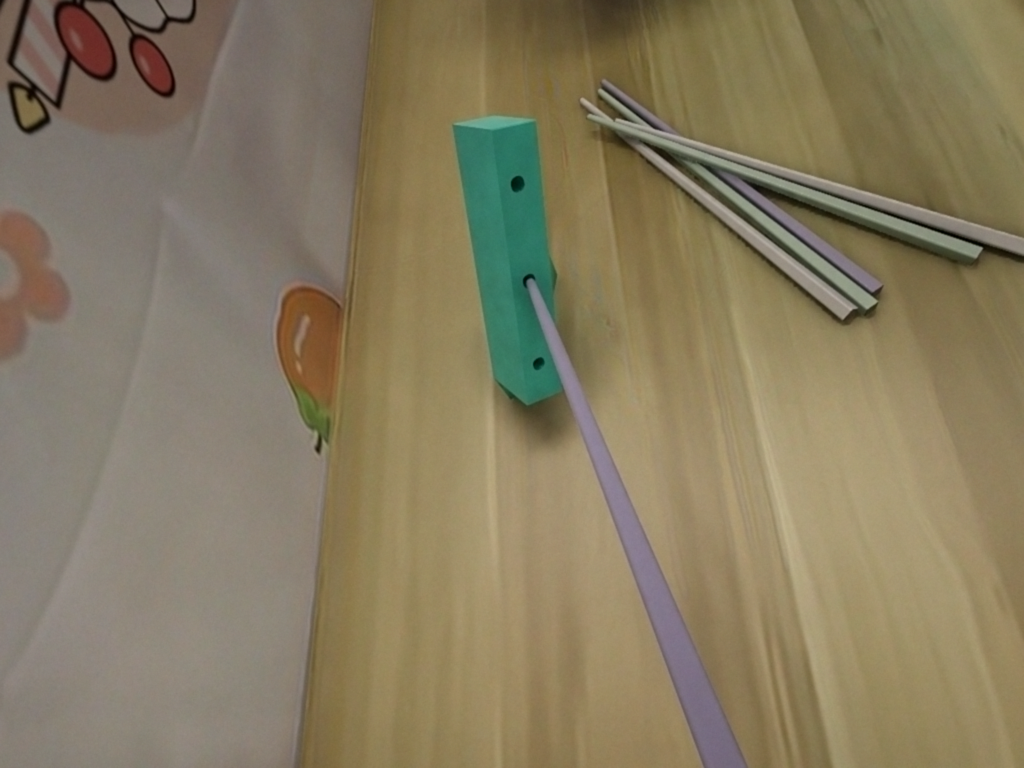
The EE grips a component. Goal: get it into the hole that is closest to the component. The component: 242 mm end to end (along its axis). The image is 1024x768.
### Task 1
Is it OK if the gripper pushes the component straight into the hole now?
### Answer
No. Tilt the component's rear end 17° up in the image and 14° farther from the camera, pivoting on its leading end. Then push it straight in.
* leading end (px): x=530, y=282
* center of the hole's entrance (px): x=529, y=281
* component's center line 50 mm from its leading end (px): x=552, y=338
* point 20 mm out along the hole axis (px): x=553, y=293
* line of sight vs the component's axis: 27°
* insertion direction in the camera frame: [-0.49, -0.39, 0.78]
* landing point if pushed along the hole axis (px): x=528, y=281
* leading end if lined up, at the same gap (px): x=531, y=282
